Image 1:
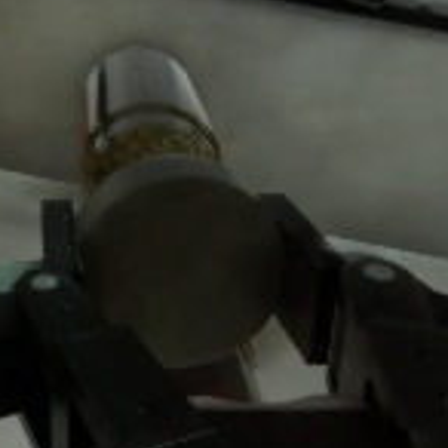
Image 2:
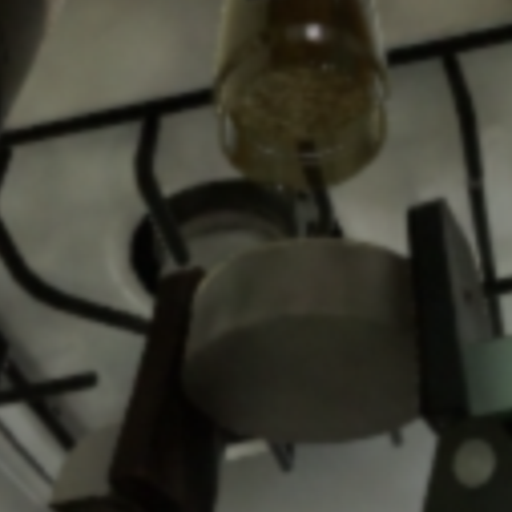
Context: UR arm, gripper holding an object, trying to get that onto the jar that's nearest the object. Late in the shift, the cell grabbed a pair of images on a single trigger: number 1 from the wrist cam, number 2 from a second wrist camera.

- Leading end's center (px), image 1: [167, 247]
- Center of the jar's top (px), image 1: [152, 186]
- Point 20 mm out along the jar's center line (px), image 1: [158, 218]
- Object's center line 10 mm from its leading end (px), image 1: [177, 269]
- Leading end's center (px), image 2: [319, 311]
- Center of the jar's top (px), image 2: [303, 131]
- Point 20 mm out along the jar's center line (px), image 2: [306, 196]
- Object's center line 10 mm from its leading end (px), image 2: [317, 366]
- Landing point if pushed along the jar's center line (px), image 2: [312, 145]
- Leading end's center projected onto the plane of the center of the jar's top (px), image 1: [153, 171]
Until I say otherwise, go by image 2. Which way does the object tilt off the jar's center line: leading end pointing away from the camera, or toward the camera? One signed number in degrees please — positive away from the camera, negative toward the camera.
-5
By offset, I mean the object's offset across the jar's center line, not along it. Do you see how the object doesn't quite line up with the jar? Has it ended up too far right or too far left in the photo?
It's ended up too far right.
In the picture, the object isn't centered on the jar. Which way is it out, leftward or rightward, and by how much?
Rightward, 1.8 mm
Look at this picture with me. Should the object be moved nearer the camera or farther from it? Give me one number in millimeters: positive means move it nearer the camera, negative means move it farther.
+4.4 mm
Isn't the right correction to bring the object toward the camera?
Yes
